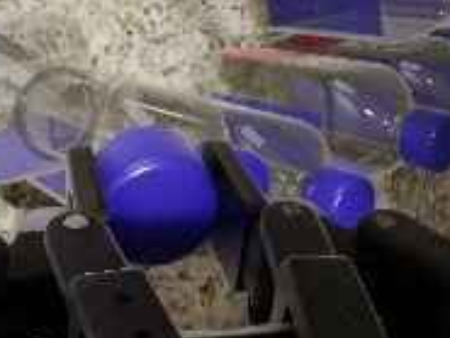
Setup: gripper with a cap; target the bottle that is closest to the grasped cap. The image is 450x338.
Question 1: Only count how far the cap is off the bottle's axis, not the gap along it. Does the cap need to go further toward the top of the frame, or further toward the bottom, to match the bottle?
Further toward the top

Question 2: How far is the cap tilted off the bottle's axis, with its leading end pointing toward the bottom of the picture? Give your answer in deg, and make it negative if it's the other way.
-18.1

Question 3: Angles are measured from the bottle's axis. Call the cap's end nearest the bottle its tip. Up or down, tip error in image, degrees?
Up 18.1°

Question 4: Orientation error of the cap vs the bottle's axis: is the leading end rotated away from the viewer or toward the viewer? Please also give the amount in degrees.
14.7° away

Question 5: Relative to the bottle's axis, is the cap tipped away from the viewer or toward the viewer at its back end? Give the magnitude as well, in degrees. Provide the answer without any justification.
14.7° toward

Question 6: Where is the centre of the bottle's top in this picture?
(86, 123)

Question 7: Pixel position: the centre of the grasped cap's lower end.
(144, 180)

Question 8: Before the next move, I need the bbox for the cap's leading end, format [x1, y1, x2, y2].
[85, 125, 202, 232]

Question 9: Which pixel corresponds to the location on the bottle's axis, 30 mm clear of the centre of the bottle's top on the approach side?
(138, 142)

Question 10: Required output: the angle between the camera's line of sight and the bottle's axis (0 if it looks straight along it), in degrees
29.0

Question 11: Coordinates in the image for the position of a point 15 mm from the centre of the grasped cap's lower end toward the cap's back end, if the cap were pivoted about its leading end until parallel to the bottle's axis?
(177, 195)

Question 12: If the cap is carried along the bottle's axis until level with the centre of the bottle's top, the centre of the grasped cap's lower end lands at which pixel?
(82, 152)
